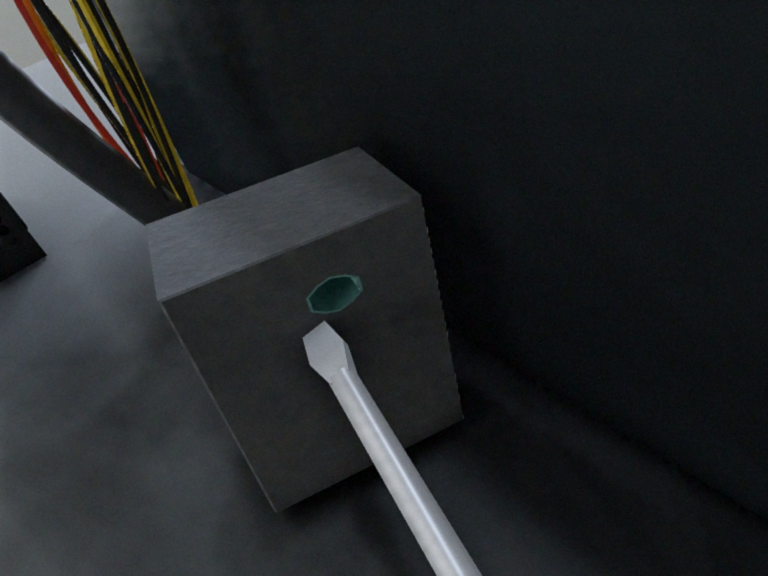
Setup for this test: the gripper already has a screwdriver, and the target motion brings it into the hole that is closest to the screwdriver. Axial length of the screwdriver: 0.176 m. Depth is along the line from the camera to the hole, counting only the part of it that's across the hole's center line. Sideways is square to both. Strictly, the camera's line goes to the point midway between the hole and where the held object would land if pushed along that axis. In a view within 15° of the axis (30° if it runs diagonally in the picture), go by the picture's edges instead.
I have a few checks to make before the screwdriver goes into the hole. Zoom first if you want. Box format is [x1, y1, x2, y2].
[210, 250, 400, 440]
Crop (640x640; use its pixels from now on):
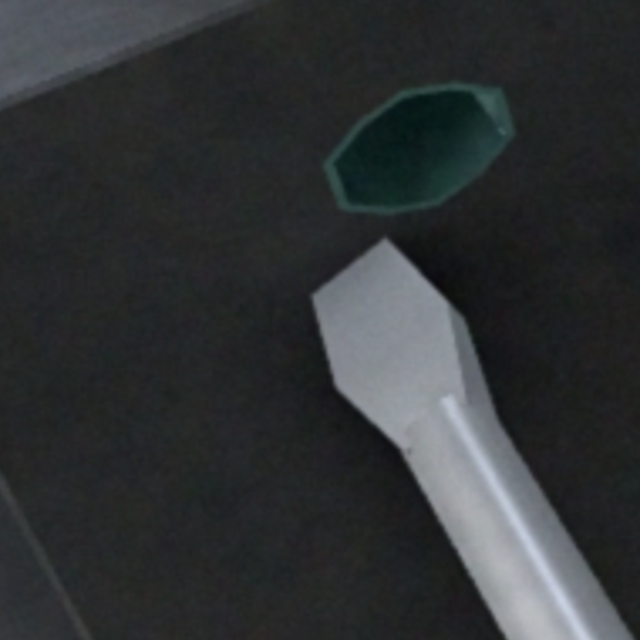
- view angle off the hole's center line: 35.1 deg

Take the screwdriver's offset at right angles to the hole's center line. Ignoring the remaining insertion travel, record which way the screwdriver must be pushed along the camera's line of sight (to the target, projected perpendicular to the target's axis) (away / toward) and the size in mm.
Toward, 4.2 mm

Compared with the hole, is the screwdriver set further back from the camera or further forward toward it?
Further back
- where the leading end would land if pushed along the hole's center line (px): (349, 264)
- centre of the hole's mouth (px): (420, 149)

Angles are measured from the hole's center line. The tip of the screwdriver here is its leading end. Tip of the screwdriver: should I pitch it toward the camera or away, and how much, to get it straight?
Away, 9.7°

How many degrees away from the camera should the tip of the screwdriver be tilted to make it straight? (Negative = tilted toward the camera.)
9.7°
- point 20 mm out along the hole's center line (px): (558, 353)
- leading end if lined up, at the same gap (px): (424, 154)
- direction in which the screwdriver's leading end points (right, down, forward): [-0.45, -0.58, 0.68]
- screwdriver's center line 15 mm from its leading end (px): (462, 456)
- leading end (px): (352, 270)

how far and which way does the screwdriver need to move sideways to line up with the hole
6.7 mm right

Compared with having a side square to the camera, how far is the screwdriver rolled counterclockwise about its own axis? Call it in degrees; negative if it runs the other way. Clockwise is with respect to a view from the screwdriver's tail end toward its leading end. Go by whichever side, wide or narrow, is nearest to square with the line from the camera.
+10.8
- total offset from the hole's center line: 7.9 mm
